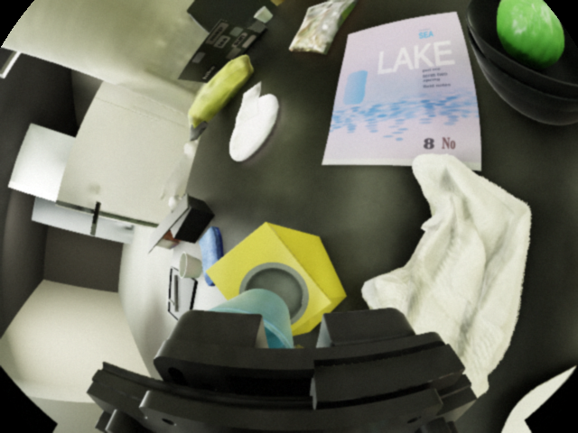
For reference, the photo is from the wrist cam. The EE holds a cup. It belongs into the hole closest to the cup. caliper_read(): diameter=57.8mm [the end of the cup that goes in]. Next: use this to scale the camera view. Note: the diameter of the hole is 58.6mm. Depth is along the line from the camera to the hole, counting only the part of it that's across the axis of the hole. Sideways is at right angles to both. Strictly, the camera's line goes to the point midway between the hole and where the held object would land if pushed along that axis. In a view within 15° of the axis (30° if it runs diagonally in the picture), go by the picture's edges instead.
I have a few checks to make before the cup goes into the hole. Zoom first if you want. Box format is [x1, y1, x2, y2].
[190, 240, 340, 390]
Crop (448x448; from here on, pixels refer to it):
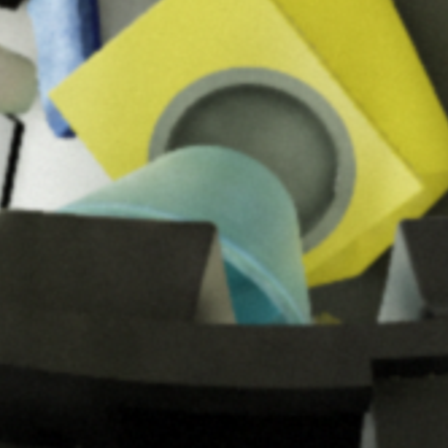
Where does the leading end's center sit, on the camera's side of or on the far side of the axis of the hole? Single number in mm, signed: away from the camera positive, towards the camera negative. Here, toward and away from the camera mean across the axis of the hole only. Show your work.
Leading end at (212, 224), hole at (249, 170)
Gap along the axis ≈ 12.0 mm
Pushed straight in, it lands at (218, 212)
Its miss has a component of 52.1 px away from the camera
Scale that way ≈ 2.8 px/mm
Offset = 52.1 / 2.8 = 18.6 mm
So: 18.6
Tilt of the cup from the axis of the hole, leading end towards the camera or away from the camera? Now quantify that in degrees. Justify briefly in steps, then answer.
Leading end at (212, 224)
10 mm back along its center line: (206, 236)
If it were straight, that would be at (207, 234)
The difference has a component of 3.1 px away from the camera
At about 2.94 px/mm, that's 3.1 / 2.94 = 1.1 mm
Its back end leans asin(1.1 / 10) = 6° that way, so its leading end points towards the camera
So: towards, 6°
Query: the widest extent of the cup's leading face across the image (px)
171 px
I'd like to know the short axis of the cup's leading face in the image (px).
147 px
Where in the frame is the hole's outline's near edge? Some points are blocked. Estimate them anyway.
(289, 93)
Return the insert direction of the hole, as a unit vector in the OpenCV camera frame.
[0.05, 0.10, 0.99]
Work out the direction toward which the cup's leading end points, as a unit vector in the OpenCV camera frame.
[0.10, 0.00, 1.00]
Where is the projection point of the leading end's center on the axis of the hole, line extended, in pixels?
(245, 179)
